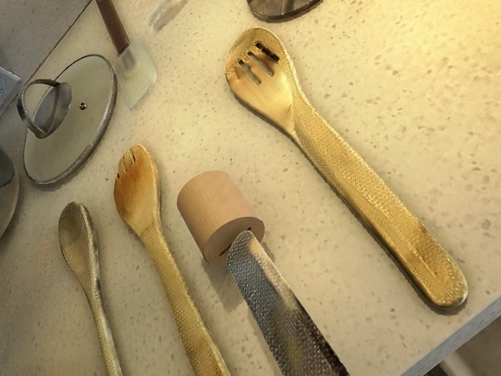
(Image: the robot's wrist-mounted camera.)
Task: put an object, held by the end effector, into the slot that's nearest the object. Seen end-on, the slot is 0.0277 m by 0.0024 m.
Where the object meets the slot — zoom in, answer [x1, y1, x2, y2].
[150, 170, 340, 360]
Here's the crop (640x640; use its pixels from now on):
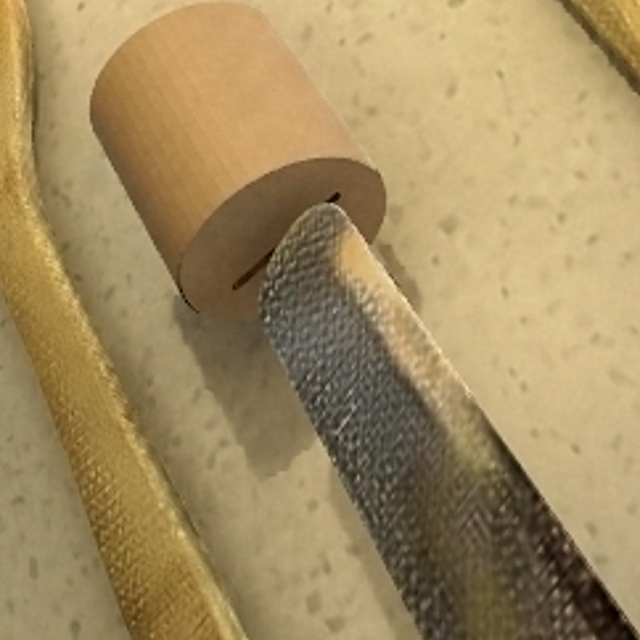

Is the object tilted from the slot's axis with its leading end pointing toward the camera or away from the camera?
Away

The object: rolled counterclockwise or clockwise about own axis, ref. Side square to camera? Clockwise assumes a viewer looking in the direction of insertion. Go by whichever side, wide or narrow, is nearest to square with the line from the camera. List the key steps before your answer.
Across its leading end, its midline runs from (262, 272) to (304, 208)
Square to the camera, that would run from (249, 262) to (317, 219)
So it's rolled about 29° counterclockwise
Answer: Counterclockwise

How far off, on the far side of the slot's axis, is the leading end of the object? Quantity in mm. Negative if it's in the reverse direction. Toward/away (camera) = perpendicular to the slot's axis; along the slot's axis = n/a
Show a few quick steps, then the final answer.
Leading end at (283, 240), slot at (286, 241)
Gap along the axis ≈ 3.5 mm
Pushed straight in, it lands at (275, 227)
Its miss has a component of 17.7 px toward the camera
Scale that way ≈ 3.1 px/mm
Offset = 17.7 / 3.1 = 5.7 mm
Answer: -5.7

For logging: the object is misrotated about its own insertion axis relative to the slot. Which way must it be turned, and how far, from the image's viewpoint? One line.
clockwise 13 degrees

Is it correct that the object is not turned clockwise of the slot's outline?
Yes
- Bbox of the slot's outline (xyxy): [233, 192, 338, 290]
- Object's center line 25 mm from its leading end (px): (329, 313)
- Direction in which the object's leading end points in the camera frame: [-0.34, -0.39, 0.85]
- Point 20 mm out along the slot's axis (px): (334, 319)
